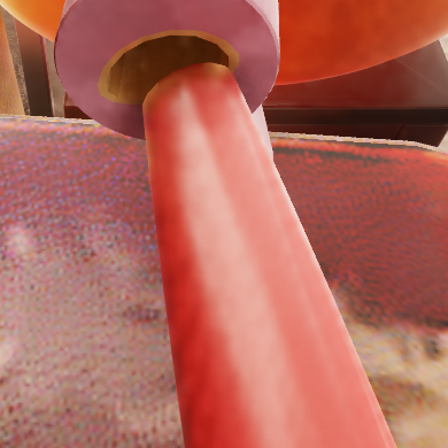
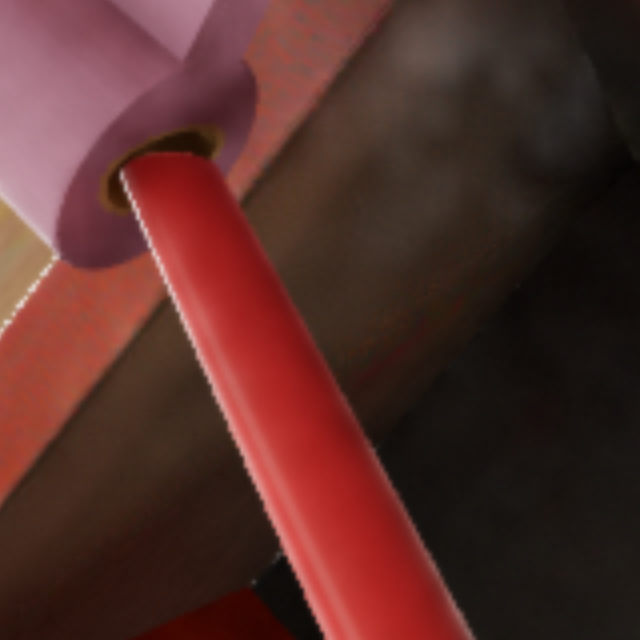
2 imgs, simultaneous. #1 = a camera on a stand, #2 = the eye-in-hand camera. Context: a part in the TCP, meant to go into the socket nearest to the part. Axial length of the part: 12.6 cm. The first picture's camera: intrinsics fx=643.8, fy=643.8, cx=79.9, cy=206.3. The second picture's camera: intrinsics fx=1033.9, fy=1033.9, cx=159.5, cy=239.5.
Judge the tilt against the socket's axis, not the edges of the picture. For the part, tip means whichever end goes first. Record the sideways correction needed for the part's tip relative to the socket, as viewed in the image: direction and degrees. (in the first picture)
Right, 9°

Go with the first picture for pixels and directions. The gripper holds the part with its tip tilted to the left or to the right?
The tip is tilted to the left.

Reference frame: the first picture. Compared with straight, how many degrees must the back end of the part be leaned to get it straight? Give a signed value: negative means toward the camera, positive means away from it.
+16°

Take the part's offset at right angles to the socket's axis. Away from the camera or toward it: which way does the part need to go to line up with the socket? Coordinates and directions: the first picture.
toward

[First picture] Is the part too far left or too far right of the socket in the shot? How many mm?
Right, 3.5 mm

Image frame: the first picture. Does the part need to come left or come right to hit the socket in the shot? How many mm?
Left, 3.5 mm

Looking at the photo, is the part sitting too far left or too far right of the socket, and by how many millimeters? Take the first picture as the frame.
Too far right, 3.5 mm
